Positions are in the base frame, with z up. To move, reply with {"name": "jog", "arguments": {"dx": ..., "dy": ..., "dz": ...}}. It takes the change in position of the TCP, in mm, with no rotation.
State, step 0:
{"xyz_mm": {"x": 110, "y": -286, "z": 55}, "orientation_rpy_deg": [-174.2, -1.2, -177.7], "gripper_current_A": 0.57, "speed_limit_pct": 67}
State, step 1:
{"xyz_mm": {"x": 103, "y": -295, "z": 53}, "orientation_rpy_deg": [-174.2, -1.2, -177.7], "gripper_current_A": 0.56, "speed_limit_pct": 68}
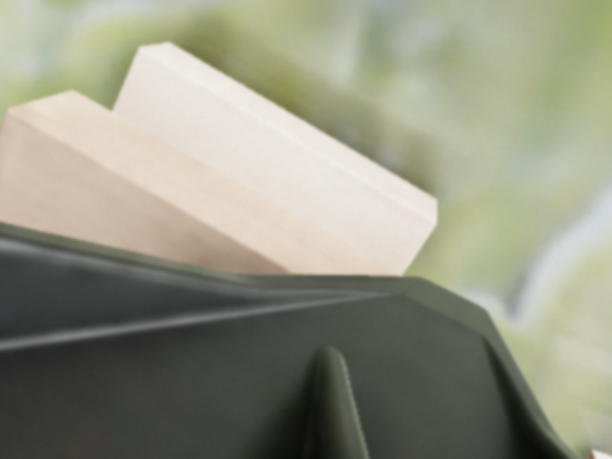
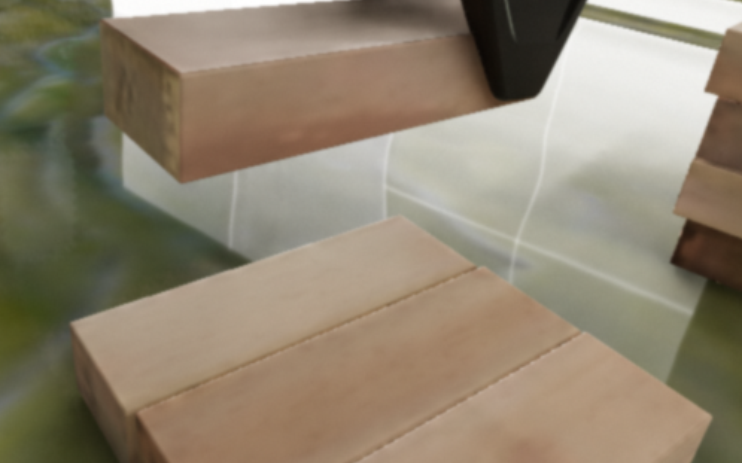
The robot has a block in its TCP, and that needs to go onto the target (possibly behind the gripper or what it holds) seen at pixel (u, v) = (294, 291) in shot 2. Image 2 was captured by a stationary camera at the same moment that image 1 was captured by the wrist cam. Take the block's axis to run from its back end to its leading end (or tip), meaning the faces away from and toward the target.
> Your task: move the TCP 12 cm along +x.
{"name": "jog", "arguments": {"dx": 120, "dy": 0, "dz": 0}}
